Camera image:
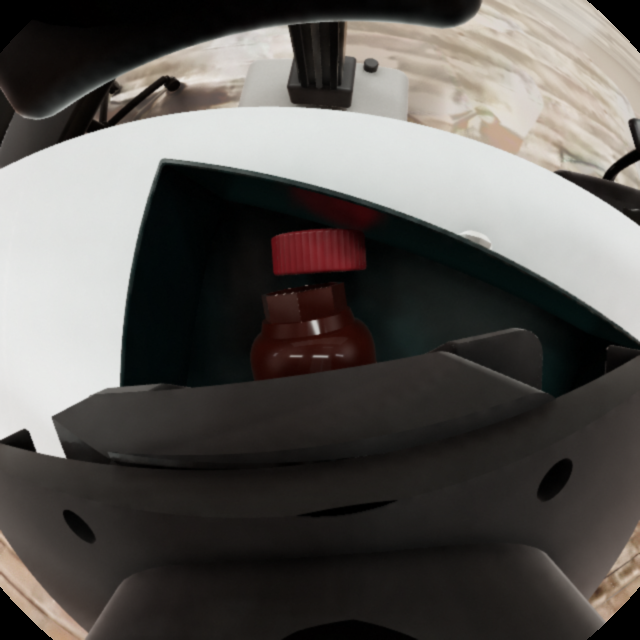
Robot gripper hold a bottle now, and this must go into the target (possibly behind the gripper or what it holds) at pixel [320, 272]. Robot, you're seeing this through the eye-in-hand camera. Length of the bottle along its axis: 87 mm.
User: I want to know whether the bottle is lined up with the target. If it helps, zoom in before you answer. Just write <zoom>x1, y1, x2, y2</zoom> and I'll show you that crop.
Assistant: <zoom>200, 200, 420, 420</zoom>
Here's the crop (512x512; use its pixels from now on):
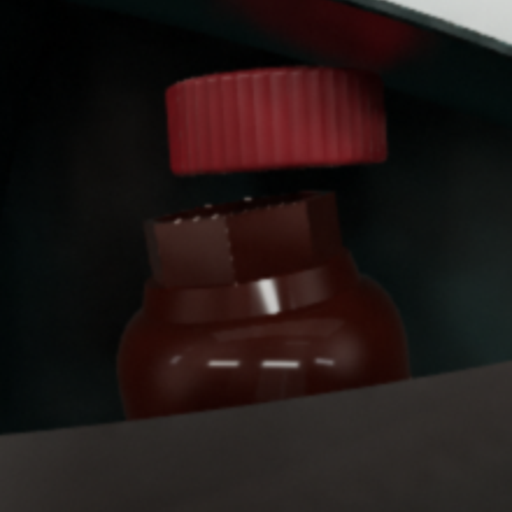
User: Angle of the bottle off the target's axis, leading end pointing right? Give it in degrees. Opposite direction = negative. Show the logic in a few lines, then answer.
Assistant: Leading end at [236, 205]
20 mm back along its center line: [257, 335]
If it were straight, that would be at [246, 336]
The difference has a component of 11.1 px right
At about 6.53 px/mm, that's 11.1 / 6.53 = 1.7 mm
Its rear end leans asin(1.7 / 20) = 5° that way, so its leading end points left
Answer: -5
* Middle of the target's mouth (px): [279, 167]
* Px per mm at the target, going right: 6.3
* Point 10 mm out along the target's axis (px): [283, 229]
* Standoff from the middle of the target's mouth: 5.0 mm
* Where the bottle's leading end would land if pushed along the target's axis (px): [234, 171]
